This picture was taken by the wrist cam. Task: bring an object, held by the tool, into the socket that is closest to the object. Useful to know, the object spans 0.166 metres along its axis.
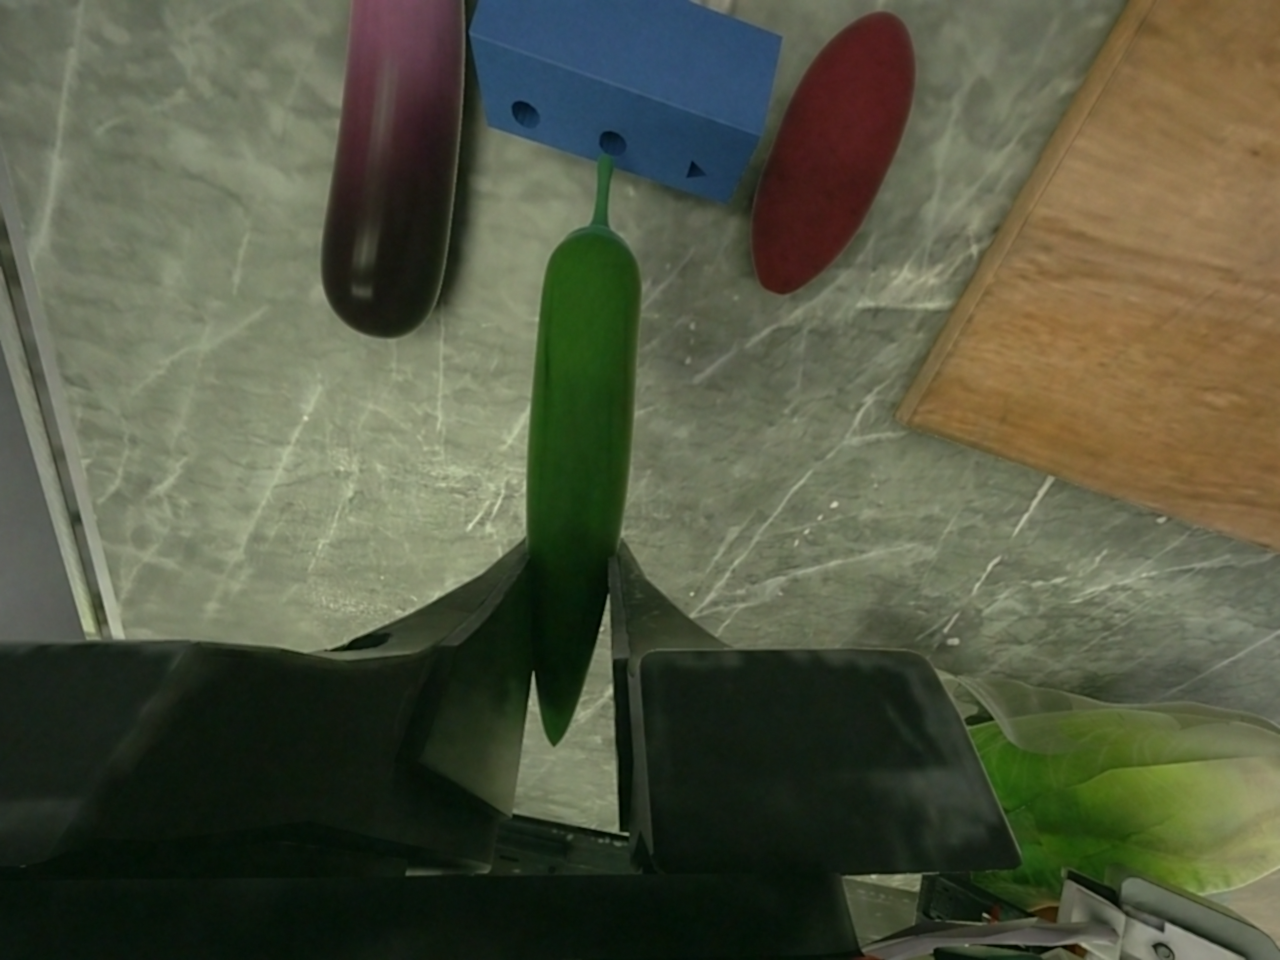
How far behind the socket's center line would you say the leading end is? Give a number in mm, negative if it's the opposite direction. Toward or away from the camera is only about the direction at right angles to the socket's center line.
-3.7

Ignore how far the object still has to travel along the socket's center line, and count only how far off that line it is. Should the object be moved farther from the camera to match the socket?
Yes

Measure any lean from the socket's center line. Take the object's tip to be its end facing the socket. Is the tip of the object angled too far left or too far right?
Too far left

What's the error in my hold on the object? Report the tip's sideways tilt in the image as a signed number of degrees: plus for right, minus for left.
-9°
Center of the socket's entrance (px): [612, 144]
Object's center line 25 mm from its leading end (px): [599, 240]
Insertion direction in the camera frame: [0.21, -0.97, 0.13]
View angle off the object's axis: 50 deg
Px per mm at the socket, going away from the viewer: 2.6
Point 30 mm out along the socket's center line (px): [589, 233]
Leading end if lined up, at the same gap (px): [606, 169]
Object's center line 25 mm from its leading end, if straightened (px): [586, 236]
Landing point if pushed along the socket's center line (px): [612, 133]
